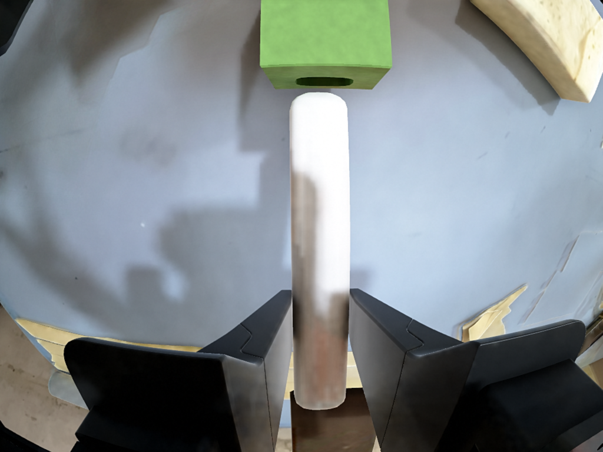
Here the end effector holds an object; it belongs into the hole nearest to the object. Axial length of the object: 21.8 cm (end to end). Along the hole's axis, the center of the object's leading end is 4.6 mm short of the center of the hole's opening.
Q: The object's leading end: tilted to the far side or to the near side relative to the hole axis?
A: far side

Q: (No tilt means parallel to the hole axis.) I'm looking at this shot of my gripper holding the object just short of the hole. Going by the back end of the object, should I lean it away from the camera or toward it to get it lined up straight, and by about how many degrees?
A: Away from the camera, 11°

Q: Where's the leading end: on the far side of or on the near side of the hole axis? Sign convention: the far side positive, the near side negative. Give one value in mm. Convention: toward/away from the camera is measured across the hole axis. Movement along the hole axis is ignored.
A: -0.5

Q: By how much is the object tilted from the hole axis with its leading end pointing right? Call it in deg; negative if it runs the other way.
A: -1

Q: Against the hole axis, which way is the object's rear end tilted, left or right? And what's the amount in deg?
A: 1° right

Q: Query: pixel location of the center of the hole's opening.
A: (324, 81)

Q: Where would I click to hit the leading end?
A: (317, 93)

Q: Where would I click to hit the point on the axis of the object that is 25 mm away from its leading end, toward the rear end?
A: (319, 162)

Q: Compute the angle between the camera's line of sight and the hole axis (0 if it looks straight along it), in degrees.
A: 76

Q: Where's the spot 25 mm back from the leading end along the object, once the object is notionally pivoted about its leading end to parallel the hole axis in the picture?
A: (318, 163)

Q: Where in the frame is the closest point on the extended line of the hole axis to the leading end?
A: (324, 94)

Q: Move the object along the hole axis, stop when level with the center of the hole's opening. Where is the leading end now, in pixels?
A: (317, 81)
